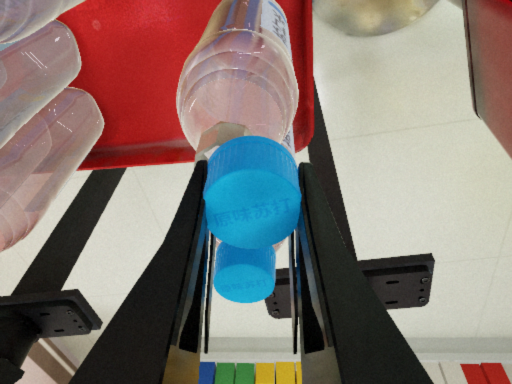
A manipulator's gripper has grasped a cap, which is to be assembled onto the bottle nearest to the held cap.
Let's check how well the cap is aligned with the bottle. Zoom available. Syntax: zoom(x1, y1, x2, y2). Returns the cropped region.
zoom(140, 10, 360, 230)
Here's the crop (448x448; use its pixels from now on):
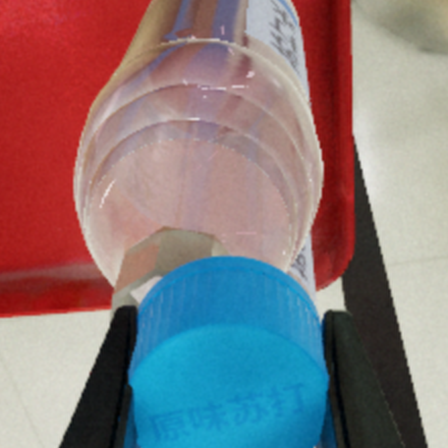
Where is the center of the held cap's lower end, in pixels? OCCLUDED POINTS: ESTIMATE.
(227, 341)
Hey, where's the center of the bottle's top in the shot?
(173, 327)
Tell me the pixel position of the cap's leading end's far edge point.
(216, 416)
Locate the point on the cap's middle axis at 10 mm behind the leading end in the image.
(227, 376)
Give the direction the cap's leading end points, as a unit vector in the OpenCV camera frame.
[-0.02, -0.57, 0.82]
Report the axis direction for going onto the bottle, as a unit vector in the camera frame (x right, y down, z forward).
[0.03, -0.61, 0.79]
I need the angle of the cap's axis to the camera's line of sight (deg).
32 degrees
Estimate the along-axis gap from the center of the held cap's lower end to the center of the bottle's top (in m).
0.0149 m
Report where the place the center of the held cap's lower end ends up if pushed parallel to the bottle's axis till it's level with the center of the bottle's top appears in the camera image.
(230, 293)
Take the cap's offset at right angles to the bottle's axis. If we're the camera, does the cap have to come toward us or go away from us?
away from us
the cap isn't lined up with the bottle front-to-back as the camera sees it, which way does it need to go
back, away from the camera
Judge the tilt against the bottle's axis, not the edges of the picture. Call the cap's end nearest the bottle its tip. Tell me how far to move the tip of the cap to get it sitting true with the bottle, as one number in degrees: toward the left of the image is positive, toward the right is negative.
-3°
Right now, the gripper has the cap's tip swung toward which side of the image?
Left
